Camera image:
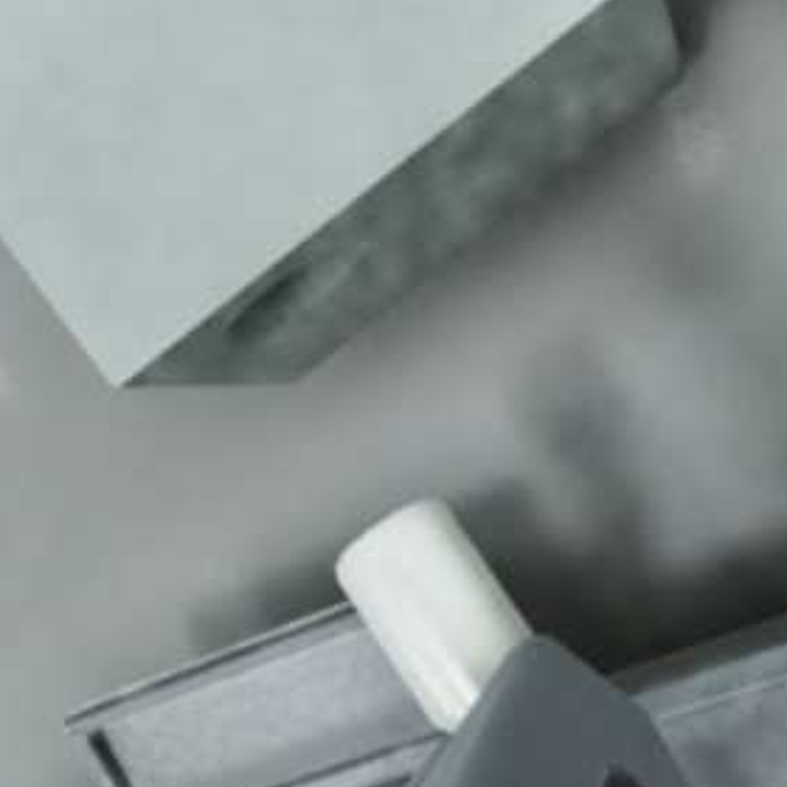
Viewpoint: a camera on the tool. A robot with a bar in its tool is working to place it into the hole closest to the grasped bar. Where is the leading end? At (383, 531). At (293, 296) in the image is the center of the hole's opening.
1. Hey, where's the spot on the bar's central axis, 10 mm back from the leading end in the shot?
(449, 624)
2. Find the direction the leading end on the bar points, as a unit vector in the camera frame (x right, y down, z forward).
[-0.58, -0.80, 0.11]
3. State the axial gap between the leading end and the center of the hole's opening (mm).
21 mm
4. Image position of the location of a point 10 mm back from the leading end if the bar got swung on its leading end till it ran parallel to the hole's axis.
(452, 623)
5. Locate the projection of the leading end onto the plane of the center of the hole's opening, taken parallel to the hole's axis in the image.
(237, 335)
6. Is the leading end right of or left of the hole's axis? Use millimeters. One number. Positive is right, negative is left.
-6
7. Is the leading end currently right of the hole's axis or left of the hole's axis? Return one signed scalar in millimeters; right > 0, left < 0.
-6
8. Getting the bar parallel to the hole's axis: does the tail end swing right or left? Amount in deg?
right, 2 degrees
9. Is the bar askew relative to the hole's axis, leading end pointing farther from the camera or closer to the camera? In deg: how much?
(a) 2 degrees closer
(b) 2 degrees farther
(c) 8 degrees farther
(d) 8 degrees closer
c
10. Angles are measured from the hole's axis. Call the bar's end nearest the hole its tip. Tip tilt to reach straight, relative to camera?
8° toward the camera.
